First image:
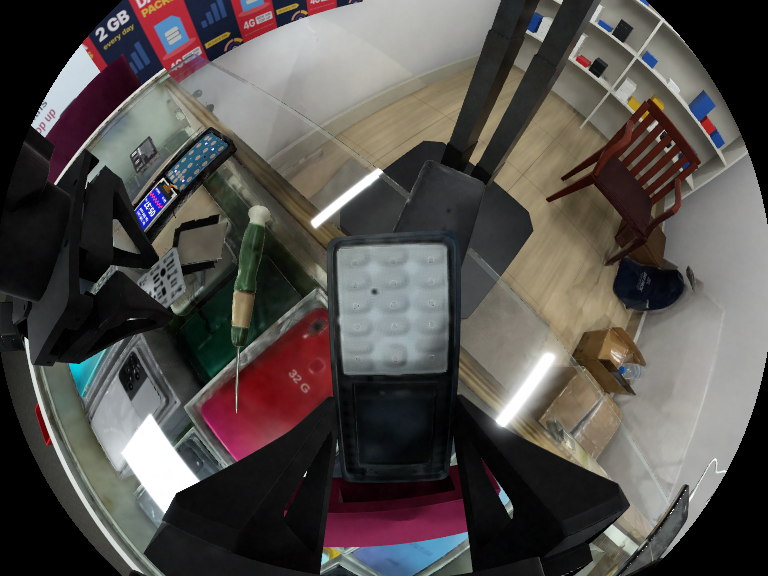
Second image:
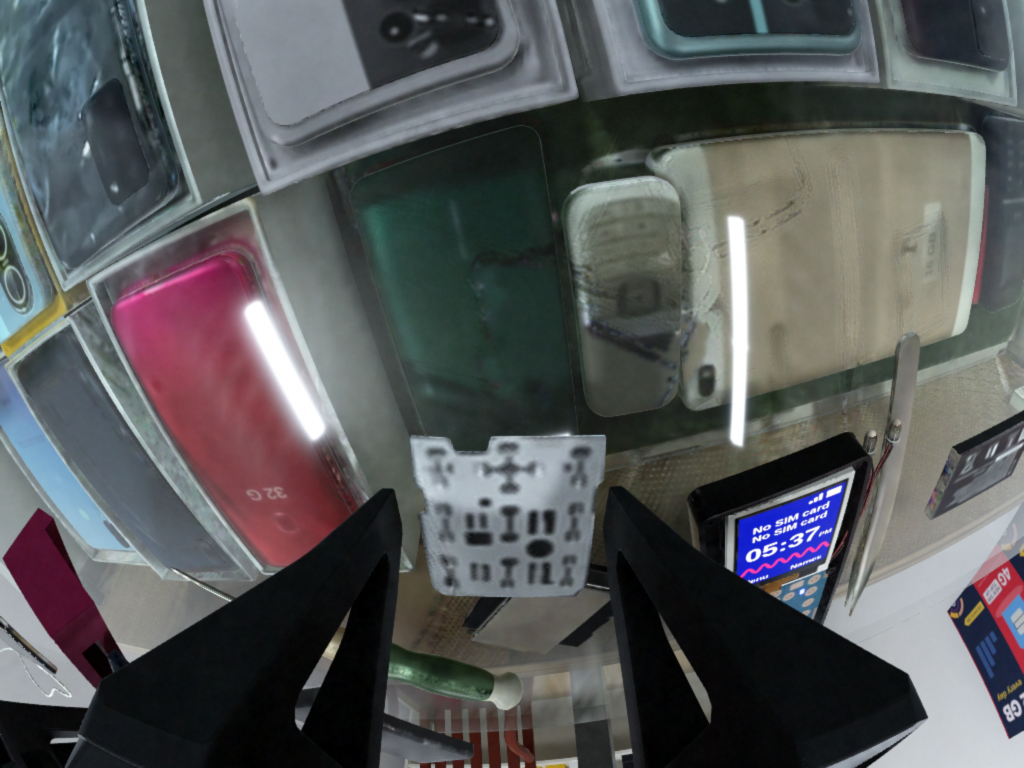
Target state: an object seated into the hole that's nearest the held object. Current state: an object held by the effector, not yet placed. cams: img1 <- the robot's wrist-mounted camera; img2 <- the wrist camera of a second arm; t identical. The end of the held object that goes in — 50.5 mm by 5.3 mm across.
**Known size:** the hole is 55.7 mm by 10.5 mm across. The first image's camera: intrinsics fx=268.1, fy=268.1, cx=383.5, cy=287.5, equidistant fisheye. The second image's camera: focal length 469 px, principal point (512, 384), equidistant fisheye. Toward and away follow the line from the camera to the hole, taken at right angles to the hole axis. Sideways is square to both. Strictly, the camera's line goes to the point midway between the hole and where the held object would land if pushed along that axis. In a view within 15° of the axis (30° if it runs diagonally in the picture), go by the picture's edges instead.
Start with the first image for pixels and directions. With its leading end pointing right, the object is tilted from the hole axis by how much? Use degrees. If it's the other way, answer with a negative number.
-1
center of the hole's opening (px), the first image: (396, 491)
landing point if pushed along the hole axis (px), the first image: (395, 485)
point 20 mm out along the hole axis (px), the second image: (133, 699)
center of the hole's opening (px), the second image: (104, 666)
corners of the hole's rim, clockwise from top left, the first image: (339, 486), (450, 475), (455, 489), (338, 502)
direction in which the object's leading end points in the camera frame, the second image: [-0.84, -0.54, 0.00]
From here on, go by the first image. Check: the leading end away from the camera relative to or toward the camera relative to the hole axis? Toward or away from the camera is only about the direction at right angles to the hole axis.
away
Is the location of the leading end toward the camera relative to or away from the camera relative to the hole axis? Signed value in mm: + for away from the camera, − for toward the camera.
4
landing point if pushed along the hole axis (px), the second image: (109, 661)
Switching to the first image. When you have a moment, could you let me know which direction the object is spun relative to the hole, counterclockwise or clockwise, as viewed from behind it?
Clockwise
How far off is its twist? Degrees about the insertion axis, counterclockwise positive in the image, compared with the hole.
-6
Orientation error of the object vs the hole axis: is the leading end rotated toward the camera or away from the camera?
toward
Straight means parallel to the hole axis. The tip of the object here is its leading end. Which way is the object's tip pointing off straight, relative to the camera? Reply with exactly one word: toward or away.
toward
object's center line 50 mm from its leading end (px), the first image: (393, 392)
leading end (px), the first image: (395, 479)
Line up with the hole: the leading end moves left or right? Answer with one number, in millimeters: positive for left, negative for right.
-1
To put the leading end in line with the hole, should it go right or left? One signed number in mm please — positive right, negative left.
1
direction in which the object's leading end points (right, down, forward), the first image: [0.03, 1.00, 0.06]
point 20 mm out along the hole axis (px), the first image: (396, 465)
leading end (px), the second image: (116, 670)
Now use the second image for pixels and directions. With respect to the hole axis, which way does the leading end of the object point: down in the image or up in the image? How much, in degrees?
down, 5 degrees
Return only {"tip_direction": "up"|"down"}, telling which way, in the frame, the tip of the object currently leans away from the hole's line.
{"tip_direction": "down"}
